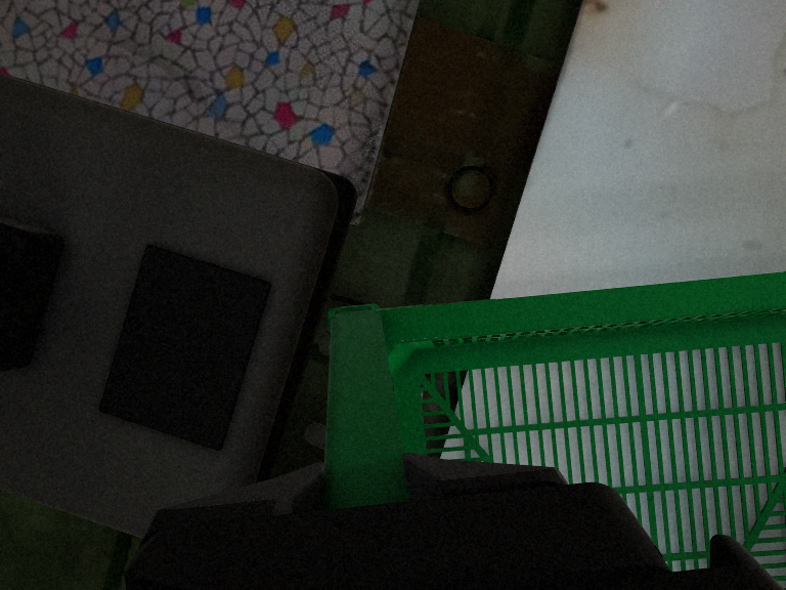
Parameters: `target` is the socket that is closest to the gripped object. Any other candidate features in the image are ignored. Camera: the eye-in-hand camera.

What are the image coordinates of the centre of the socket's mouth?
(352, 330)

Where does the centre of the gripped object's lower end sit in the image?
(356, 329)

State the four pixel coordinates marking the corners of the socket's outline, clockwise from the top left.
(330, 312), (370, 308), (374, 348), (334, 352)

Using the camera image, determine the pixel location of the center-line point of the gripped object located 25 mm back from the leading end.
(357, 349)

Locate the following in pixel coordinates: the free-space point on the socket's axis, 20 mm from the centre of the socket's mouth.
(345, 334)

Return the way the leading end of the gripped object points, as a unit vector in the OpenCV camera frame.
[-0.06, -0.25, 0.97]

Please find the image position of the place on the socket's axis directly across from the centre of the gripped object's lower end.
(350, 331)

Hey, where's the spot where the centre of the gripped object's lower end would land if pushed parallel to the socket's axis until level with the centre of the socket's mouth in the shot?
(358, 328)

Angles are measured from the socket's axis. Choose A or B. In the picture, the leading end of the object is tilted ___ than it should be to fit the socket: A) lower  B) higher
B

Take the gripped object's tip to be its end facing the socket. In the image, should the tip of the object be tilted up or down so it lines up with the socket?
down

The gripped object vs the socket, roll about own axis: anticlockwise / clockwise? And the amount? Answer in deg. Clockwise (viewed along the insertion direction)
2.0 degrees clockwise

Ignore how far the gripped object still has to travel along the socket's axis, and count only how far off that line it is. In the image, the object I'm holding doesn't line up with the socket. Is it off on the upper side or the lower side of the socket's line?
upper

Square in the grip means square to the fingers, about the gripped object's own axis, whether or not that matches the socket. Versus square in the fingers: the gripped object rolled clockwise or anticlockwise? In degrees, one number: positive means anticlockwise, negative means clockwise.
-1.0

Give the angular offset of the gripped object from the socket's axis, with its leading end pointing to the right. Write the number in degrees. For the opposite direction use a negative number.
-8.0

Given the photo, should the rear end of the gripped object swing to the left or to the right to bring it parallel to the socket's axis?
Left
